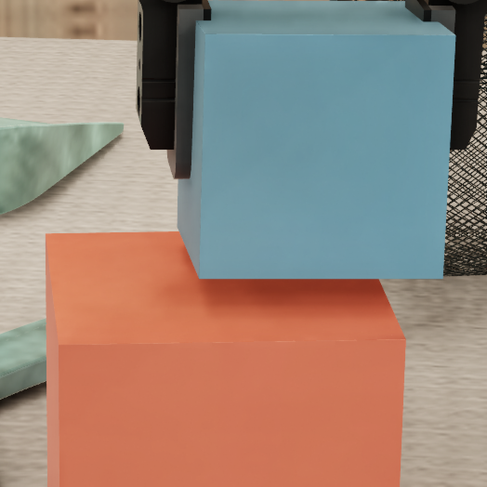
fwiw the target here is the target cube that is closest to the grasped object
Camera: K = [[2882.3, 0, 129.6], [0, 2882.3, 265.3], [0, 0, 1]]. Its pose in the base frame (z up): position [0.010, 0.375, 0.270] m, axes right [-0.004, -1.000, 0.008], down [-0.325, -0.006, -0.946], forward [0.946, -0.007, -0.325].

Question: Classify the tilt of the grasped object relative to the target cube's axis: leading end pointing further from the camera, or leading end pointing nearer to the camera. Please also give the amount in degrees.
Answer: Nearer, 6°
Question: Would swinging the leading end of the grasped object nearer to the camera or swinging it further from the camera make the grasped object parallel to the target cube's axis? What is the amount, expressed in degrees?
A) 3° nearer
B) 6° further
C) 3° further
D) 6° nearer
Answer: B
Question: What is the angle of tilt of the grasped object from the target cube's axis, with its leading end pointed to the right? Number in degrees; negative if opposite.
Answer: 0
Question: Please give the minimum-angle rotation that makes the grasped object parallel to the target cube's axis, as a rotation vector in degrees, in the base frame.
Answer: [-1, -6, 0]
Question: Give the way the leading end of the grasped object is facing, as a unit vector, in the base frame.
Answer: [-0.11, 0.01, -0.99]
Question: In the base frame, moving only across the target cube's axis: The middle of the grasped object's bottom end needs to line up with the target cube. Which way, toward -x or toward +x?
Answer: -x
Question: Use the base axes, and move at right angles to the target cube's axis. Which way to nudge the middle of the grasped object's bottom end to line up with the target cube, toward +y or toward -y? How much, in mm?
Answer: +y, 18.8 mm
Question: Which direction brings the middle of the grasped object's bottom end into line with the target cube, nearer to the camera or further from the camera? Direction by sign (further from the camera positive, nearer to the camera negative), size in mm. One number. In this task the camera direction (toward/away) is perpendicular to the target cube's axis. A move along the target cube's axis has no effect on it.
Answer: -4.3
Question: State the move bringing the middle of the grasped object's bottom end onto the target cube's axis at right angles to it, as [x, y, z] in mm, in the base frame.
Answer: [-3.2, 18.8, 0.0]
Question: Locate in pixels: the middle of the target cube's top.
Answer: (216, 282)
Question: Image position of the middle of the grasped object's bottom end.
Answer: (305, 252)
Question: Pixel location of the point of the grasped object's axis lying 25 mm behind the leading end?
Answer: (308, 135)
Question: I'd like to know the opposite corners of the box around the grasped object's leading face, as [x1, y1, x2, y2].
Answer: [176, 226, 443, 279]
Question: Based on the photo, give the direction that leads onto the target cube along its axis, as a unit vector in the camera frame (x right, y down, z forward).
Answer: [-0.01, 0.95, 0.33]
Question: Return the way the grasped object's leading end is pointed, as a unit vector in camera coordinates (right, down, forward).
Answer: [-0.02, 0.97, 0.22]
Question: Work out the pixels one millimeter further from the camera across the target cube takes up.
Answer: 1.6
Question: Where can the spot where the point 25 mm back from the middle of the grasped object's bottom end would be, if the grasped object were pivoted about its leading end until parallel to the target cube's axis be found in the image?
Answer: (308, 138)
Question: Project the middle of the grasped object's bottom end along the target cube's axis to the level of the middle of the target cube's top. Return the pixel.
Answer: (304, 277)
